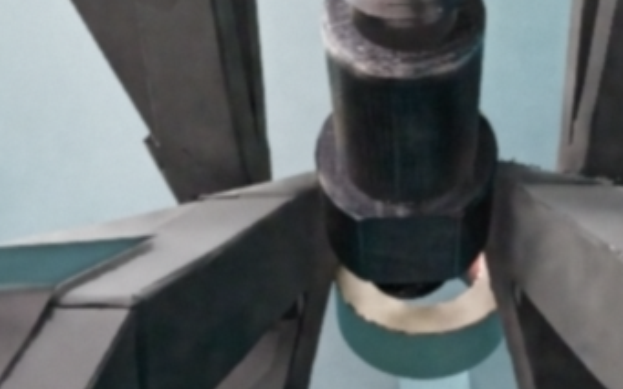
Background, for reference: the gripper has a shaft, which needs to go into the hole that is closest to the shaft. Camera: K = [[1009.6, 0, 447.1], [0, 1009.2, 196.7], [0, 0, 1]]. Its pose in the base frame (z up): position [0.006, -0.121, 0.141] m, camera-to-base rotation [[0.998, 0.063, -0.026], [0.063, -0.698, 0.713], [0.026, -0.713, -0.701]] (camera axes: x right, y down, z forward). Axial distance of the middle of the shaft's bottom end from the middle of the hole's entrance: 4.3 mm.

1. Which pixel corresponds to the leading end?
(407, 263)

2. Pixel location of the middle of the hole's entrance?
(424, 261)

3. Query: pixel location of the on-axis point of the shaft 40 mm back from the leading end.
(403, 70)

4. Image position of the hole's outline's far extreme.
(424, 221)

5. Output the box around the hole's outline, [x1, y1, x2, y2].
[367, 221, 479, 305]

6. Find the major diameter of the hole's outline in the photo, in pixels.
112 px

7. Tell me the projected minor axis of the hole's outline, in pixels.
83 px

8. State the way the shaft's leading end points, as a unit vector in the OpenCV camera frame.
[-0.02, 0.53, 0.85]

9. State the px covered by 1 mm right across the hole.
7.3

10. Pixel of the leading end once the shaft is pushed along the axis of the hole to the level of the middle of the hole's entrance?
(407, 285)

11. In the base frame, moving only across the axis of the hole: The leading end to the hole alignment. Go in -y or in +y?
+y

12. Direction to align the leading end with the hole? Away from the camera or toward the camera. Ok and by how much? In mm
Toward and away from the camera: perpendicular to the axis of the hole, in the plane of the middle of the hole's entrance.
Away, 4.2 mm

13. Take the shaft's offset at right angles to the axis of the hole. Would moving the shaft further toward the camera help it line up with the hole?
No

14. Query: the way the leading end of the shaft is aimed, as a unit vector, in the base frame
[-0.01, 0.23, -0.97]

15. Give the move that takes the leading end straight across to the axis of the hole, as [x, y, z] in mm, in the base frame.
[1.9, 4.4, 0.0]

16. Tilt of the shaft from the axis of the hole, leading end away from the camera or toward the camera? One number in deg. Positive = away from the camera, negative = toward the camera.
14

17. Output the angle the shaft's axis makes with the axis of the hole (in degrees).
14 degrees

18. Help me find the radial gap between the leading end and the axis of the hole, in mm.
4.8 mm
